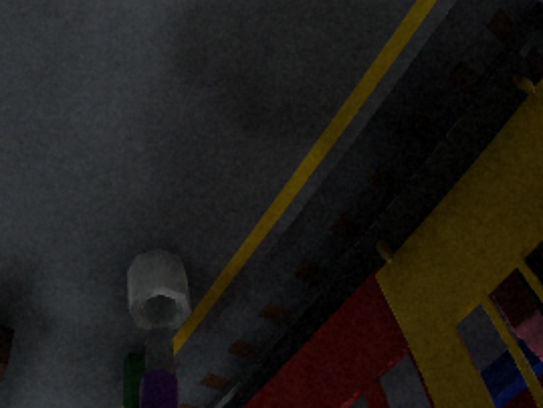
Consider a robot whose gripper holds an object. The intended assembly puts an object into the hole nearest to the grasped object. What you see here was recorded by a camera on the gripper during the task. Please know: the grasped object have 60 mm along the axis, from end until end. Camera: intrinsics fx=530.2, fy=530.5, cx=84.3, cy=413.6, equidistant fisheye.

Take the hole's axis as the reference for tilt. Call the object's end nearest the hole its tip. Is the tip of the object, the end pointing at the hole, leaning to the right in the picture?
Yes
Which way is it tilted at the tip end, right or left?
right
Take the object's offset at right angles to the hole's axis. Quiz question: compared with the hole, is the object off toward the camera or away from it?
Away from it
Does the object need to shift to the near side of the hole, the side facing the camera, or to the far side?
near
